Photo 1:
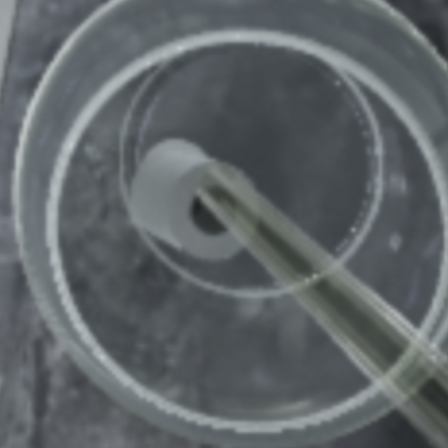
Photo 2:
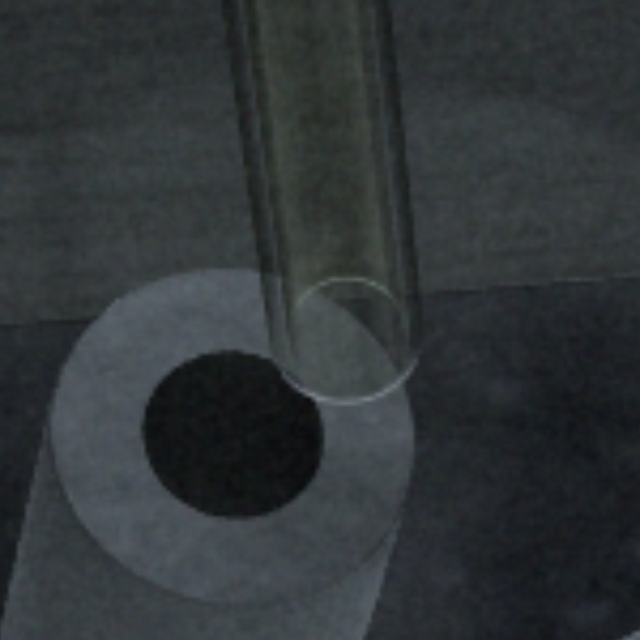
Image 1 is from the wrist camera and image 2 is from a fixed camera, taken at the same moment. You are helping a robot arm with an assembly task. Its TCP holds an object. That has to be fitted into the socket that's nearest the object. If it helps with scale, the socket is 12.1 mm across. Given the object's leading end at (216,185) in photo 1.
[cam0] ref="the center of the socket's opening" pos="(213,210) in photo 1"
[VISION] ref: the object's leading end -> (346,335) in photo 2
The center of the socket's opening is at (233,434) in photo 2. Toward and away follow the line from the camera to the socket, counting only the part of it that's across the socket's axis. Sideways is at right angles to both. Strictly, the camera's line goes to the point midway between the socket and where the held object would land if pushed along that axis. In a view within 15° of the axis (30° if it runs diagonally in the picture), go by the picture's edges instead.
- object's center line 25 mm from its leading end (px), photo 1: (247,214)
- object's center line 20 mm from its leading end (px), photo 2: (330,205)
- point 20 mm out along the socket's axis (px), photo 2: (265,312)
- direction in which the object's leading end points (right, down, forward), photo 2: [0.04, 0.44, 0.90]
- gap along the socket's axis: 0.0089 m
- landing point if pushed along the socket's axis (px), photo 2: (331,389)
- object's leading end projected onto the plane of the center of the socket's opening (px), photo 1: (205,181)

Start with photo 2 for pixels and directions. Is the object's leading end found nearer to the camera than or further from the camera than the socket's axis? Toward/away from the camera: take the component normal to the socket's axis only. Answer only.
further

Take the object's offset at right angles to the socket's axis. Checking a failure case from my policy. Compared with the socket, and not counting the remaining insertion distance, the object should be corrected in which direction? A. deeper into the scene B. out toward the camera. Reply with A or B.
B

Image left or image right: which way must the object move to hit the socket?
Image left

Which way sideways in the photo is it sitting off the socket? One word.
right

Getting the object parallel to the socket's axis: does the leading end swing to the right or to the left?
left

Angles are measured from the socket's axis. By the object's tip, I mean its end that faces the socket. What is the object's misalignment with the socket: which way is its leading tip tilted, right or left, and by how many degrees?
Right, 9 degrees

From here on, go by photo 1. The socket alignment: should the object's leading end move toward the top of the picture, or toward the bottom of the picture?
down

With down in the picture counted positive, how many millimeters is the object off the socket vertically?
-6.1 mm
